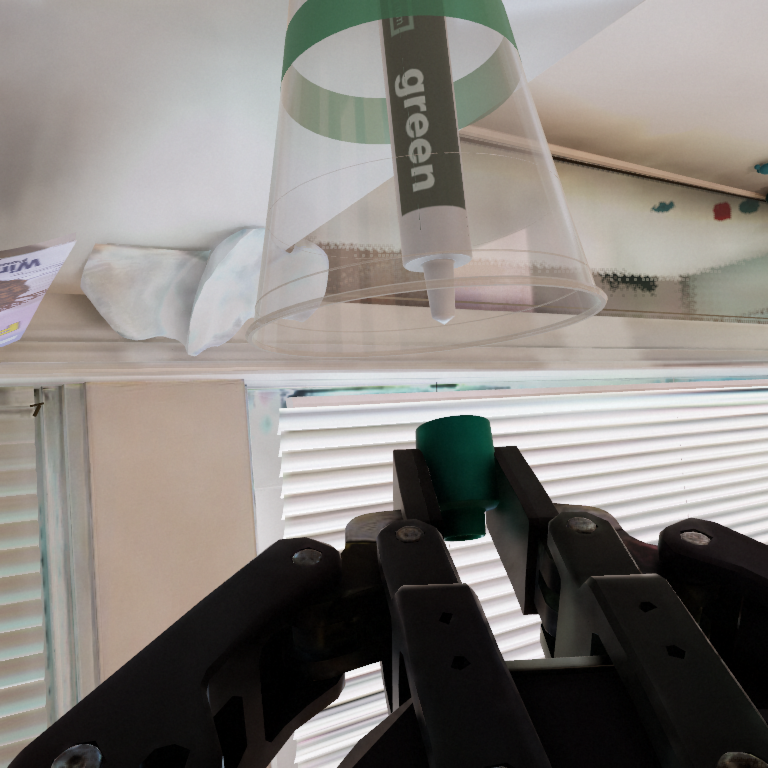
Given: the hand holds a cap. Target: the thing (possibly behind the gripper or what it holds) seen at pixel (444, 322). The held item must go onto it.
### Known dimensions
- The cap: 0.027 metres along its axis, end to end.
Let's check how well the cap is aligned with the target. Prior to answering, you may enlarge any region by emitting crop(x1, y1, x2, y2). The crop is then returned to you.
crop(280, 250, 620, 590)
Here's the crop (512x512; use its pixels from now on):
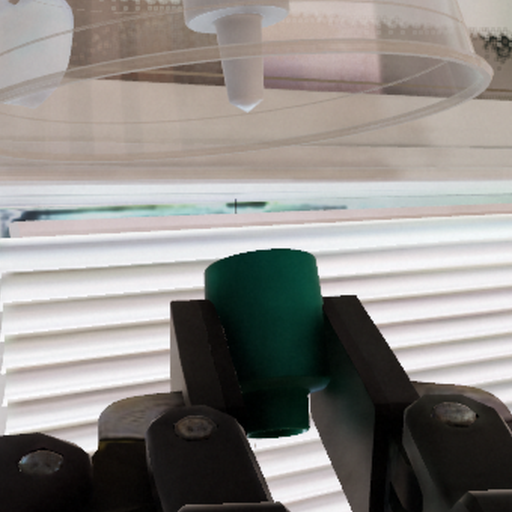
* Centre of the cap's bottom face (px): [259, 263]
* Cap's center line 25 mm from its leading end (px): [274, 419]
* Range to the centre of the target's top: 18.0 cm
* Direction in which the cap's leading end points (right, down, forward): [-0.06, -0.93, 0.36]
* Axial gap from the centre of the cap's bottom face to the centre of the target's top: 26.4 mm
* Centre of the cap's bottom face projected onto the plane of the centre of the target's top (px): [242, 103]

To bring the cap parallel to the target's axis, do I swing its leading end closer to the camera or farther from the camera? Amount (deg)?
Closer, 16°

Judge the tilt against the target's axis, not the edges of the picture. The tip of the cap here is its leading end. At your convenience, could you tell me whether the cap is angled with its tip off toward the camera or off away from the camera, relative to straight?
Away

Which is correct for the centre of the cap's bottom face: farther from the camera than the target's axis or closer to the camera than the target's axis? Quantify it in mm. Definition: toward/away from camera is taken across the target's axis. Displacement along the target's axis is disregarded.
Closer, 5.4 mm

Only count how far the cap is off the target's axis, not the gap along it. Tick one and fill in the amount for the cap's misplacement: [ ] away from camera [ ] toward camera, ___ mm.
Toward camera, 5.4 mm
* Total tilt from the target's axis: 16°
